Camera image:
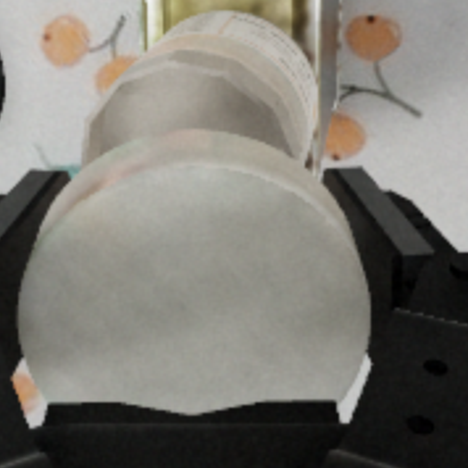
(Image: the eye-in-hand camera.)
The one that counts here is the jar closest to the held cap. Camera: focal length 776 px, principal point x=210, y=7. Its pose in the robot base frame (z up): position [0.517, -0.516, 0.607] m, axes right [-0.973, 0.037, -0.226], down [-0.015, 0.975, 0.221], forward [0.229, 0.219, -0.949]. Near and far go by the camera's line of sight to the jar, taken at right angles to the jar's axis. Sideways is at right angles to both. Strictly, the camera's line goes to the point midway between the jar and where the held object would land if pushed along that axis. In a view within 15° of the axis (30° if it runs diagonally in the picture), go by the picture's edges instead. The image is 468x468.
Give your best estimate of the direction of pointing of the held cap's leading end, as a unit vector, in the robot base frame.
[0.23, -0.03, -0.97]
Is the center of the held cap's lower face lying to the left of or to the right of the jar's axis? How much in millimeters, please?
Right, 11.6 mm
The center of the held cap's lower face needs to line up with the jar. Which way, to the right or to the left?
Left
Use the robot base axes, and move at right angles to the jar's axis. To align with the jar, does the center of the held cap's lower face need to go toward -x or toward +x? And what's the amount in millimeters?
+x, 11.6 mm
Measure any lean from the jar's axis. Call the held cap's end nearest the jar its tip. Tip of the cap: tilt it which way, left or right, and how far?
12.7° to the right
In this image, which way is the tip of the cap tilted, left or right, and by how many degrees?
Left, 12.7 degrees
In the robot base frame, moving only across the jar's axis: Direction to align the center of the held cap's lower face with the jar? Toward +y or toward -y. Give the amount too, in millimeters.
-y, 2.8 mm
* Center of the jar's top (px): x=184, y=169
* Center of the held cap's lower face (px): x=195, y=280
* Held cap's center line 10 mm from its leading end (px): x=194, y=317
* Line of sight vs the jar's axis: 28.9°
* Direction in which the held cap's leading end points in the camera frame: [-0.01, -0.25, 0.97]
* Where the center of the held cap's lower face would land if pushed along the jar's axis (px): x=237, y=184
